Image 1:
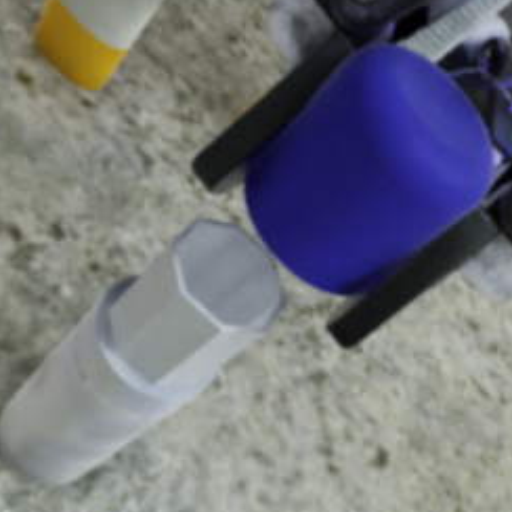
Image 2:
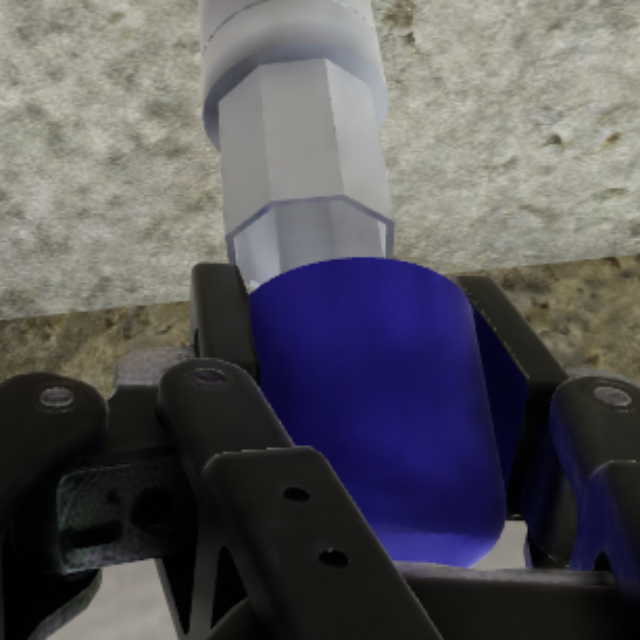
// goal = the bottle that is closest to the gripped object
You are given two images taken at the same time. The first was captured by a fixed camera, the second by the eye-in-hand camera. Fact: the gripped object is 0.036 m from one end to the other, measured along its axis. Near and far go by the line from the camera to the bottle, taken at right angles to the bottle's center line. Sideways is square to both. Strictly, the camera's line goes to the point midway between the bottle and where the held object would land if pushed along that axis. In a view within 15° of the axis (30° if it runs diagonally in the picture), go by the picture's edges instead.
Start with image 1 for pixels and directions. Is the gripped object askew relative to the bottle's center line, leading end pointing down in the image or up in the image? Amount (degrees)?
down, 2 deg
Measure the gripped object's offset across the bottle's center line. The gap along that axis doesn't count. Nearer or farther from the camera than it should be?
farther
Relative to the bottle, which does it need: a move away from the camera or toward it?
toward
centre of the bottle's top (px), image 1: (231, 273)
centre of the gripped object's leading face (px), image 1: (316, 220)
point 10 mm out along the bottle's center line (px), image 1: (256, 251)
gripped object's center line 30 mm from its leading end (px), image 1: (417, 128)
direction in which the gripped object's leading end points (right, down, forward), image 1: [-0.59, 0.45, 0.67]
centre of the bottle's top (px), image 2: (309, 250)
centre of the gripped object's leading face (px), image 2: (349, 328)
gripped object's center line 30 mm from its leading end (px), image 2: (369, 514)
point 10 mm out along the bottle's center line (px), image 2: (314, 298)
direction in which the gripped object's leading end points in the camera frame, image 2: [0.06, -0.78, 0.62]
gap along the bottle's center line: 21.3 mm
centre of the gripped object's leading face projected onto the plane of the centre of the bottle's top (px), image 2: (334, 221)
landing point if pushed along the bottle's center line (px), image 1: (258, 268)
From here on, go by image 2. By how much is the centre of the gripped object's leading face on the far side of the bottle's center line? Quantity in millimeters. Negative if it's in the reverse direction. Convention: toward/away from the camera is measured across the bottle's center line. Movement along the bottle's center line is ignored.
-7.2
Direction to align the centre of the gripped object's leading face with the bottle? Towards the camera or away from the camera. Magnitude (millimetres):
away, 7.2 mm
